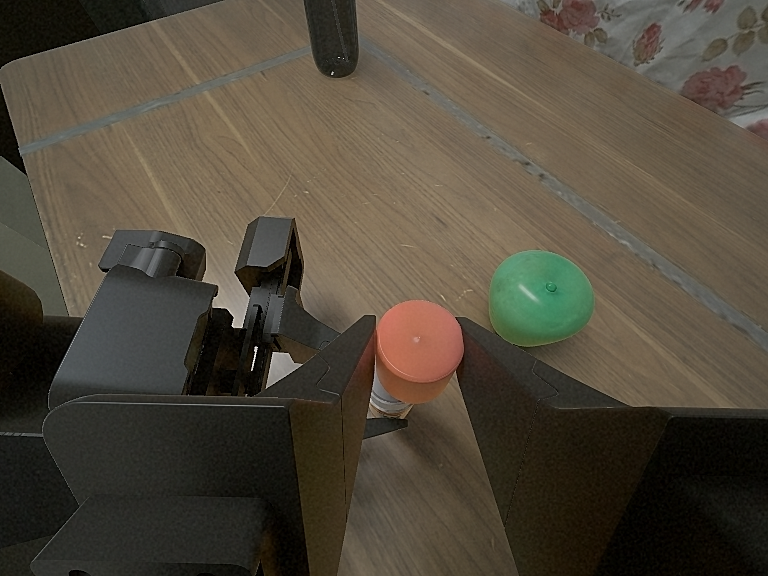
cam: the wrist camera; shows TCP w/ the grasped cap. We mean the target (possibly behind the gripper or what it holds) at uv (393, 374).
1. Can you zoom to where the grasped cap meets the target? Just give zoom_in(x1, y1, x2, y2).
zoom_in(320, 290, 490, 460)
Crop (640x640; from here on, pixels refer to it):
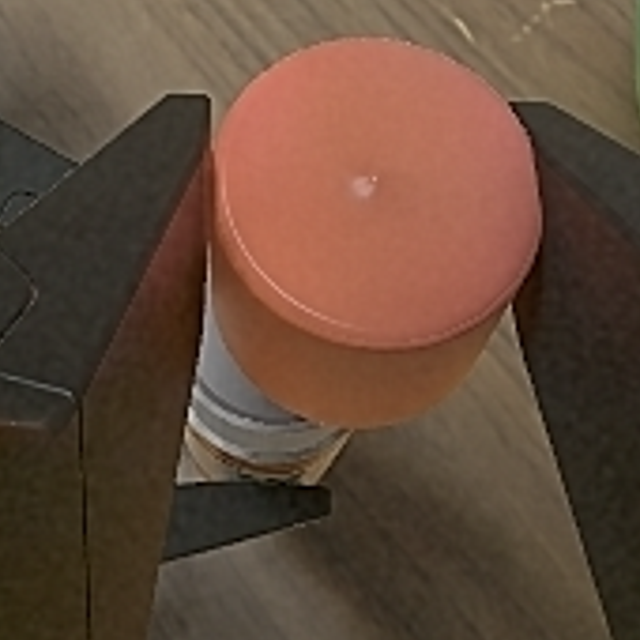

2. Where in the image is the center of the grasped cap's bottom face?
(350, 282)

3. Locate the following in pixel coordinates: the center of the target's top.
(276, 316)

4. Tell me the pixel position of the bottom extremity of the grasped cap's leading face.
(358, 429)

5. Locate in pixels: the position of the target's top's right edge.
(389, 316)

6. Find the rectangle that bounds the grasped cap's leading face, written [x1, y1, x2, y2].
[209, 153, 491, 428]

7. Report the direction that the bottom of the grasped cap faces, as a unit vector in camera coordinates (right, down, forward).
[-0.01, 0.54, 0.84]

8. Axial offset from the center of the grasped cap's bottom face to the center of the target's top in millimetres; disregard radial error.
Hard to tell from nearly end-on: roughly 7 to 22 mm. A look from the side would settle it.

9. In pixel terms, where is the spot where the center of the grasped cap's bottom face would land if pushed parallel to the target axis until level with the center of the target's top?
(336, 320)

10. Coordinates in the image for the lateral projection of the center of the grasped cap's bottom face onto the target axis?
(282, 277)

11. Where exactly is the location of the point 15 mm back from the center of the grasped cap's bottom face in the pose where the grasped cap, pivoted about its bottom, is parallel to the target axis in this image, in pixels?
(366, 240)

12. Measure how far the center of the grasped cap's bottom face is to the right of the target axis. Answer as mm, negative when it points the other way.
7

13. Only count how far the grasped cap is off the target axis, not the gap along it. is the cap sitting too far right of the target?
yes

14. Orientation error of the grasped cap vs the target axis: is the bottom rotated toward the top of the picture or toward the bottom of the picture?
down
